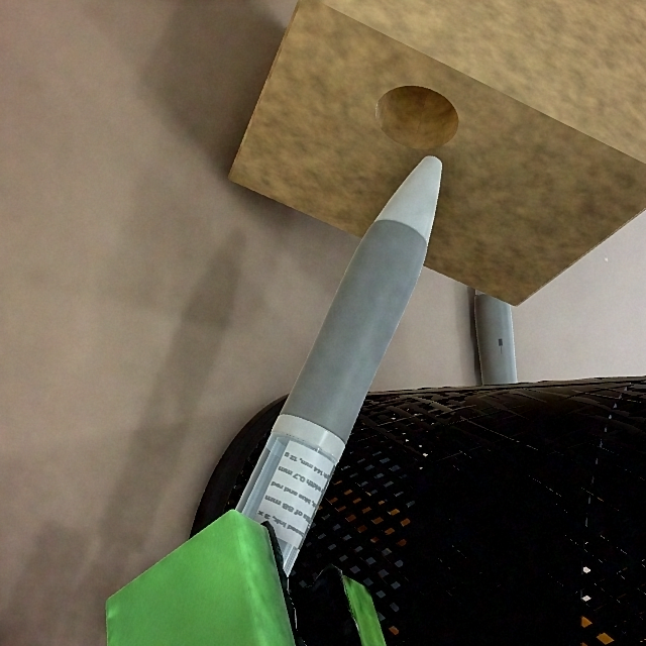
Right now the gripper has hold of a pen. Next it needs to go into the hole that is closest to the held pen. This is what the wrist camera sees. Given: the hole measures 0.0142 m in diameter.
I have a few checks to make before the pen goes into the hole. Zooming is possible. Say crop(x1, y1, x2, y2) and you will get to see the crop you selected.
crop(276, 10, 646, 380)
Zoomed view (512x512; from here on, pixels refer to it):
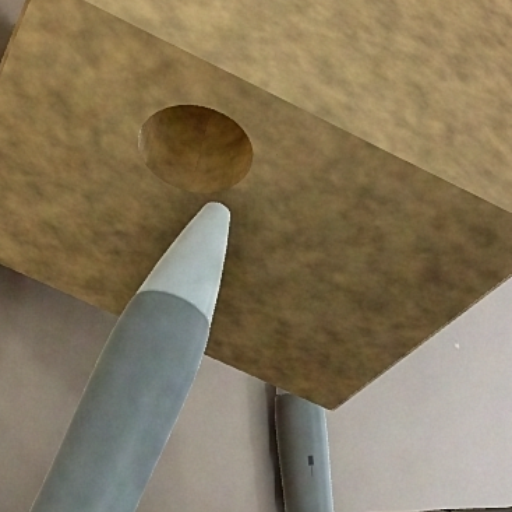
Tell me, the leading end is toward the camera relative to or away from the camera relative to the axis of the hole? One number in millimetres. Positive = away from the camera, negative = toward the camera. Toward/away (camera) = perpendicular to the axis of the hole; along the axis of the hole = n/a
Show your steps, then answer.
Leading end at (217, 210), hole at (194, 150)
Gap along the axis ≈ 5.2 mm
Pushed straight in, it lands at (225, 179)
Its miss has a component of 20.4 px away from the camera
Scale that way ≈ 5.91 px/mm
Offset = 20.4 / 5.91 = 3.5 mm
=> +3.5
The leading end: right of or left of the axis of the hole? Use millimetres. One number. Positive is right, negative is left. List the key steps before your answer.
Leading end at (217, 210), hole at (194, 150)
Gap along the axis ≈ 5.2 mm
Pushed straight in, it lands at (225, 179)
Its miss has a component of 37.4 px right
Scale that way ≈ 8.17 px/mm
Offset = 37.4 / 8.17 = 4.6 mm
=> +4.6
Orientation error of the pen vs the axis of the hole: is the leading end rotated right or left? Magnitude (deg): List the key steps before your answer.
Leading end at (217, 210)
30 mm back along its center line: (123, 419)
If it were straight, that would be at (164, 415)
The difference has a component of 38.9 px left
At about 9.11 px/mm, that's 38.9 / 9.11 = 4.3 mm
Its tail end leans asin(4.3 / 30) = 8° that way, so its leading end points right
=> 8 deg right
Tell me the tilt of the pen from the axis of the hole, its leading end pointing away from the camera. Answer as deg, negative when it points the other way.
-8
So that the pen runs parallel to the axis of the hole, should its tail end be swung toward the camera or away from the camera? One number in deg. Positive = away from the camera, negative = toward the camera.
-8
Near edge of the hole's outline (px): (205, 106)
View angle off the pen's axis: 56 deg
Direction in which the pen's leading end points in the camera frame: [0.40, -0.85, 0.34]
